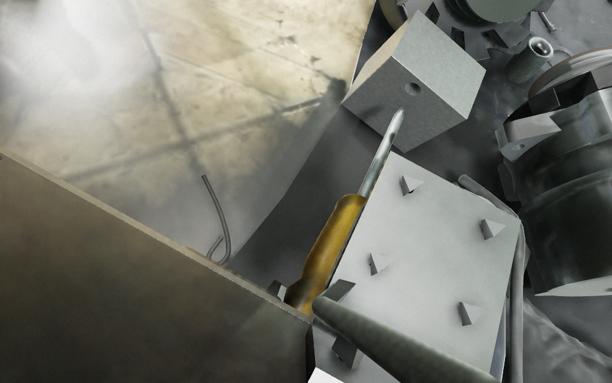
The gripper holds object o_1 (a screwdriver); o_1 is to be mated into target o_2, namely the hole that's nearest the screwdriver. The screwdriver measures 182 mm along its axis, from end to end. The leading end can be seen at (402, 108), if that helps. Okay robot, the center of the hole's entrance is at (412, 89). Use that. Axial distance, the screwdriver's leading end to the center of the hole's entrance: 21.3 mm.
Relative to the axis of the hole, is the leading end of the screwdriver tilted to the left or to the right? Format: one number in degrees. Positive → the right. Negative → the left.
-1
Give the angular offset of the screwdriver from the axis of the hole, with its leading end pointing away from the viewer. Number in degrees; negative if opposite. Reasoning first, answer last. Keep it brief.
Leading end at (402, 108)
50 mm back along its center line: (379, 159)
If it were straight, that would be at (373, 165)
The difference has a component of 7.4 px toward the viewer
At about 0.95 px/mm, that's 7.4 / 0.95 = 7.8 mm
Its back end leans asin(7.8 / 50) = 9° that way, so its leading end points away from the viewer
Answer: 9
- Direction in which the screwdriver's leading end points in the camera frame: [0.41, -0.72, 0.56]
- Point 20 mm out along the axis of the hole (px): (402, 109)
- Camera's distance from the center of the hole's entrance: 28.3 cm
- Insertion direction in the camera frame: [0.45, -0.78, 0.43]
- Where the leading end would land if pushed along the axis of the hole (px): (413, 86)
